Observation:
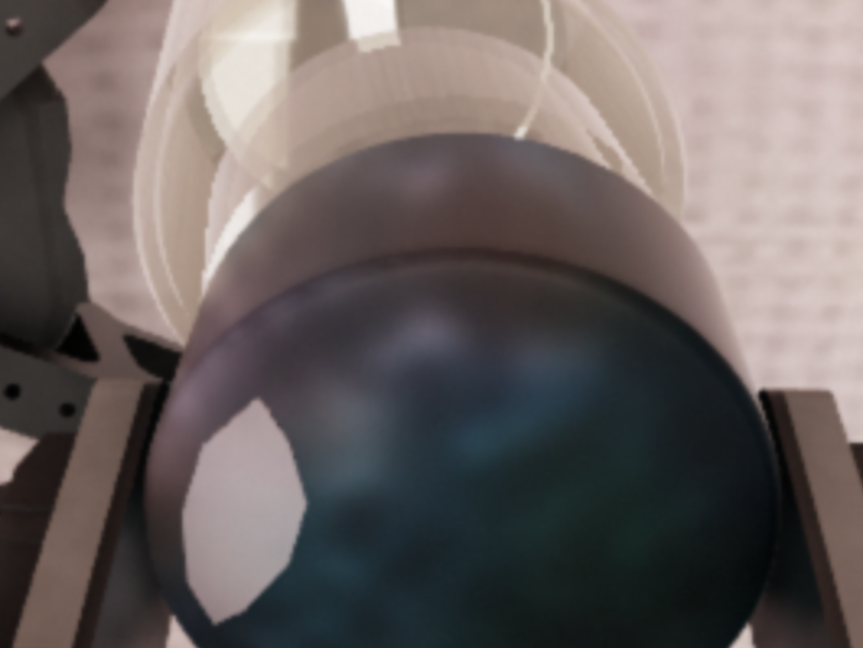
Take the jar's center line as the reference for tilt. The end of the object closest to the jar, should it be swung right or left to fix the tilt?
It should be swung left.
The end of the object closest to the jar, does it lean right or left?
It leans right.
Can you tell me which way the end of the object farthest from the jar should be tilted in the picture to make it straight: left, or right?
Right
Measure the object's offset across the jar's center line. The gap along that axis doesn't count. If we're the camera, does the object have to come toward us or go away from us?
toward us
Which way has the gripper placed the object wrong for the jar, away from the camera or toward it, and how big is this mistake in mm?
Away from the camera, 3.2 mm.
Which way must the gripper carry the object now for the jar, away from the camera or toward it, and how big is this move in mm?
Toward the camera, 3.2 mm.
